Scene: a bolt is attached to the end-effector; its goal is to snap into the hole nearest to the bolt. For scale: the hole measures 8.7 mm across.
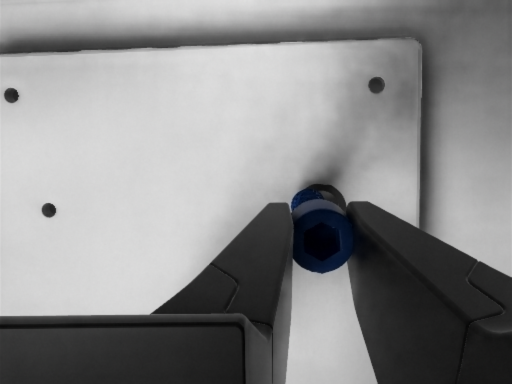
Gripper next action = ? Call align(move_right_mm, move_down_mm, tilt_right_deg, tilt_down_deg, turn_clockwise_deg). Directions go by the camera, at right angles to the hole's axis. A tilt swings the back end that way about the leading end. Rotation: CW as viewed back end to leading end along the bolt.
align(3.1, 1.4, -6, -5, 0)
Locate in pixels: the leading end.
[308, 204]
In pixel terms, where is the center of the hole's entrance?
[320, 208]
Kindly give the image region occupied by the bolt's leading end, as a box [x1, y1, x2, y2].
[290, 187, 325, 221]
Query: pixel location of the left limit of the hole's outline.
[302, 208]
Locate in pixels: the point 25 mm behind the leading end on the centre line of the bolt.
[319, 236]
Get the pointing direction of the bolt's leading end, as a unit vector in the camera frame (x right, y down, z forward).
[0.00, -0.22, 0.97]
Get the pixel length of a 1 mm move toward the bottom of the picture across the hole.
4.1
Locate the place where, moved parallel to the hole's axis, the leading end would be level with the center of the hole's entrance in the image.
[308, 202]
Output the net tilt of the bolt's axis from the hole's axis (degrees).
8.2 deg
